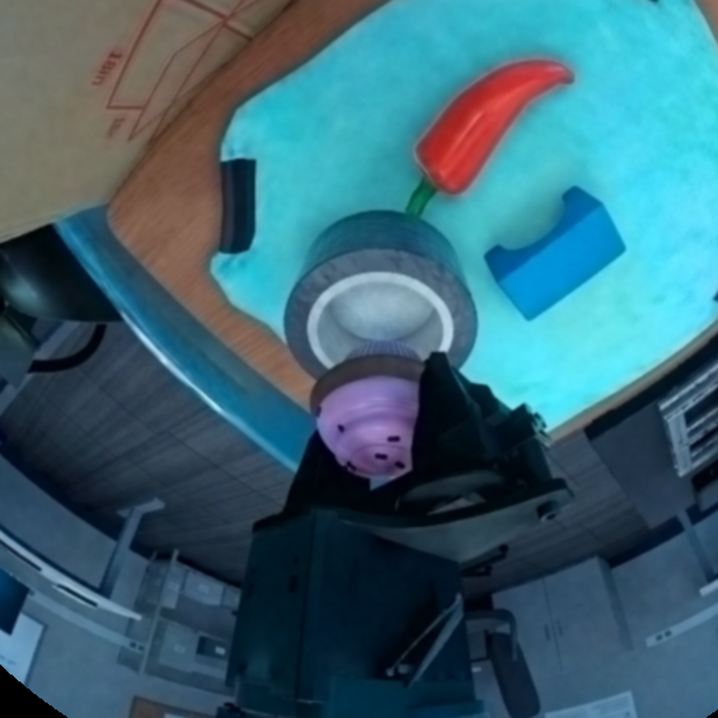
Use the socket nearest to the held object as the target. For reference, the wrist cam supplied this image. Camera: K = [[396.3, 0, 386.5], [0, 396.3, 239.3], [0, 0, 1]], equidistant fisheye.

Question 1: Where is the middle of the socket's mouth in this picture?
(380,336)

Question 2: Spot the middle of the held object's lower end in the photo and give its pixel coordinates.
(383,367)

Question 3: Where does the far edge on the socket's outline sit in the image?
(379,381)

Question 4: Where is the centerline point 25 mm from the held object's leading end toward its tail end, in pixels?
(383,414)

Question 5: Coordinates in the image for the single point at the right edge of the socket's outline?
(443,336)

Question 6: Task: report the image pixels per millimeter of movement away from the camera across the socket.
1.8

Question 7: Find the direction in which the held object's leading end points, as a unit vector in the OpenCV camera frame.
[-0.01, -0.40, 0.92]

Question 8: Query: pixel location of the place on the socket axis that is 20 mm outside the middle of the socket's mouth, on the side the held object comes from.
(379,368)

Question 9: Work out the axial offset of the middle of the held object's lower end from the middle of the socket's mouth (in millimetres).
15.4

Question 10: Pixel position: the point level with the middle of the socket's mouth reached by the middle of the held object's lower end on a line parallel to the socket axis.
(383,343)

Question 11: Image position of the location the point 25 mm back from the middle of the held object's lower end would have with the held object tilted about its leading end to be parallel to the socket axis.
(382,414)

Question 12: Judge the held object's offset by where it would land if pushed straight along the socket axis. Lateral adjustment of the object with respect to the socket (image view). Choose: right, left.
Left

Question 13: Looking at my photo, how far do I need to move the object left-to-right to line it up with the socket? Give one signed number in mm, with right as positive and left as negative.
-1.3 mm

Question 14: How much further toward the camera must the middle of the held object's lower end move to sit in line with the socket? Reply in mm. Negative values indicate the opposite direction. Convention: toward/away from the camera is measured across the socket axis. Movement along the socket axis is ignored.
3.9

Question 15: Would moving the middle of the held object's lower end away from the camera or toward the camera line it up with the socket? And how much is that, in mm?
3.9 mm toward

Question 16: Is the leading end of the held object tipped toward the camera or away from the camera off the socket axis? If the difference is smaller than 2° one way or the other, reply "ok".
ok
